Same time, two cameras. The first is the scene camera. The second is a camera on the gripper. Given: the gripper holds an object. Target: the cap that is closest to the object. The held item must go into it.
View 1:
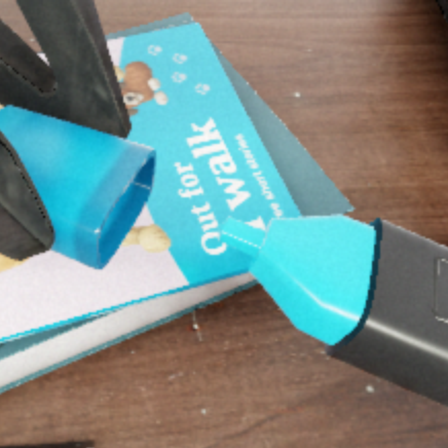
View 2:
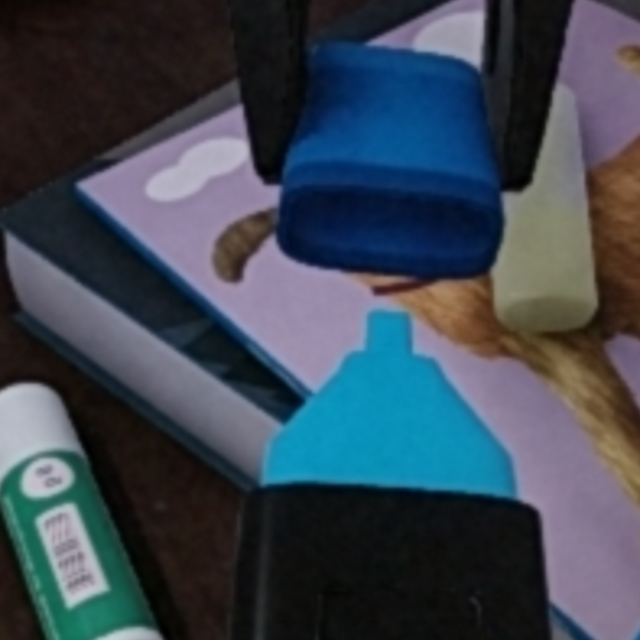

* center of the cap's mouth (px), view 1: (128, 208)
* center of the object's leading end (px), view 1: (218, 226)
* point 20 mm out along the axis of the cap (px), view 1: (226, 245)
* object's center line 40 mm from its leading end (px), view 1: (431, 318)
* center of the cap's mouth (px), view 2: (390, 233)
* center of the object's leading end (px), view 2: (388, 311)
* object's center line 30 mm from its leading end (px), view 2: (389, 573)
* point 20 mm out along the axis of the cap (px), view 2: (389, 357)
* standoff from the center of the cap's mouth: 18 mm
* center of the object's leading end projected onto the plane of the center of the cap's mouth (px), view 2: (389, 205)
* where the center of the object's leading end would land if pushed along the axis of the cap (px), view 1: (127, 192)
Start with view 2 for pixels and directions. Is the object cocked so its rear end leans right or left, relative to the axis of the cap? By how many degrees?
0°
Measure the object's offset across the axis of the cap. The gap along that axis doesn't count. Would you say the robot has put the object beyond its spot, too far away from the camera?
No
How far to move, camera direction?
4 mm away from the camera.
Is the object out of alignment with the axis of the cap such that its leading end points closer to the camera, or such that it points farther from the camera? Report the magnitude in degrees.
closer, 6°
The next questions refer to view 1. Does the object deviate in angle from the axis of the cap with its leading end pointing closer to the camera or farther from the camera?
closer
